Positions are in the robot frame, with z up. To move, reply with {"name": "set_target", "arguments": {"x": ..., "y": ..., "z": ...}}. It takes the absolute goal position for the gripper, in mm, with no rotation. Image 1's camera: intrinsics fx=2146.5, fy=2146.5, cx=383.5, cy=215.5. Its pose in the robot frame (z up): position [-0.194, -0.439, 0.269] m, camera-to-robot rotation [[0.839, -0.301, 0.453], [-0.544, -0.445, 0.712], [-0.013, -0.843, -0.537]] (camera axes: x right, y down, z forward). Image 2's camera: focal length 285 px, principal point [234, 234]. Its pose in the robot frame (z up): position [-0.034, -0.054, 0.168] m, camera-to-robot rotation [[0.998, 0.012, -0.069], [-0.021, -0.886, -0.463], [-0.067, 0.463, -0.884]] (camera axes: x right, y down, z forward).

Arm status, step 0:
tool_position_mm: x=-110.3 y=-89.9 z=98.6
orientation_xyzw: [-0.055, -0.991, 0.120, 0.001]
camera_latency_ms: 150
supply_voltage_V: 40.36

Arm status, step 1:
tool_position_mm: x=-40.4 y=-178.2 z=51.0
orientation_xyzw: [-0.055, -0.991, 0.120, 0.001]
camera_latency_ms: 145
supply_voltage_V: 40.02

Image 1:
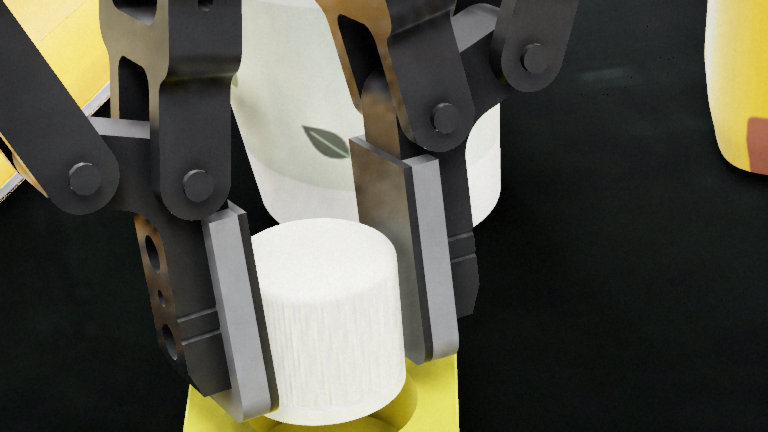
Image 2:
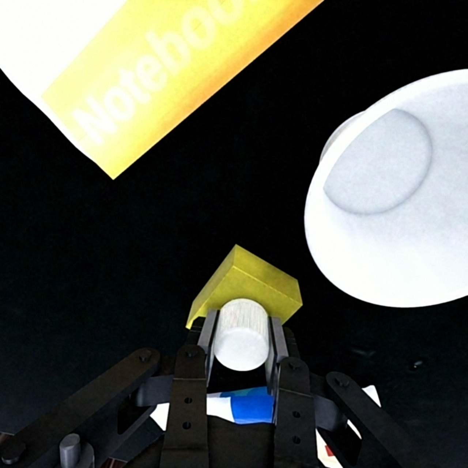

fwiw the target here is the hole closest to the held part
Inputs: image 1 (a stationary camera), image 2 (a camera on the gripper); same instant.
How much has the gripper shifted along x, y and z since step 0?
x=69.9 y=-88.3 z=-47.6
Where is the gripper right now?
x=-40.4 y=-178.2 z=51.0
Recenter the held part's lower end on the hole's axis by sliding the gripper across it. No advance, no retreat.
{"name": "set_target", "arguments": {"x": -40.5, "y": -180.2, "z": 51.0}}
